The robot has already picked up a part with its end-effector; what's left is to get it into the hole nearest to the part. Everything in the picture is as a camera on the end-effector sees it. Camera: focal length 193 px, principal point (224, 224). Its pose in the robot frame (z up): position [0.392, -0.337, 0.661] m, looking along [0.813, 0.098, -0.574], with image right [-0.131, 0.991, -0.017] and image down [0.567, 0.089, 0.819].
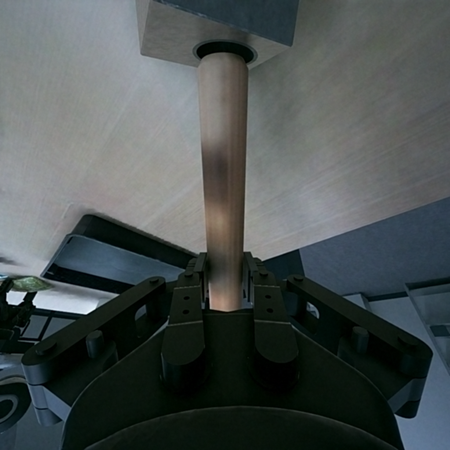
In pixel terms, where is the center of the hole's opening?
(225, 55)

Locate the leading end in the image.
(222, 61)

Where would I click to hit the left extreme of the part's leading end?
(199, 61)

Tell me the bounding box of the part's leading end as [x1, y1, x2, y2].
[199, 51, 245, 70]

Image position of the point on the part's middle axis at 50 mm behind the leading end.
(224, 163)

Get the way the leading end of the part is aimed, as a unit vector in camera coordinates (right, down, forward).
[-0.01, -0.92, -0.39]

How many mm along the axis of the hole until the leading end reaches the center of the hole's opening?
1.7 mm

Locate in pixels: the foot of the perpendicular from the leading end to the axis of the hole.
(225, 59)

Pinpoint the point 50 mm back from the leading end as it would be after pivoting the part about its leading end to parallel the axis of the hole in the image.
(218, 163)

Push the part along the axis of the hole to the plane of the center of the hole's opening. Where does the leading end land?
(222, 57)

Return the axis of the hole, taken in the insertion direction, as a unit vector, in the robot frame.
[-0.85, -0.07, -0.53]

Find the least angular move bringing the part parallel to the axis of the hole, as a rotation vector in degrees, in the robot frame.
[2, 0, -3]

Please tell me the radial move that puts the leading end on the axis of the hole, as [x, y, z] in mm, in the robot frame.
[-1.6, 1.1, 2.4]

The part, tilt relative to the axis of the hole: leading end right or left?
left

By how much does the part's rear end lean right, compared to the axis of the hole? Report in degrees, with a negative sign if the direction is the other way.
4

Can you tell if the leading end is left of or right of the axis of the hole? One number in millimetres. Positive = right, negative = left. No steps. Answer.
-1.2

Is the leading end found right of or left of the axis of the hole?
left

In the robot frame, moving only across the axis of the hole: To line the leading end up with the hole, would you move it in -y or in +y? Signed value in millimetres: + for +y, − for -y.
1.1

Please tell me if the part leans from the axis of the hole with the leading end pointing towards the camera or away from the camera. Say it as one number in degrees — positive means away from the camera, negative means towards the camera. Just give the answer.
0

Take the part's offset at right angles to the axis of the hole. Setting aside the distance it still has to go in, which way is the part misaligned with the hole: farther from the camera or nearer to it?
Farther

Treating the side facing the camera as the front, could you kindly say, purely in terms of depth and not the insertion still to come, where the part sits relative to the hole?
Behind it
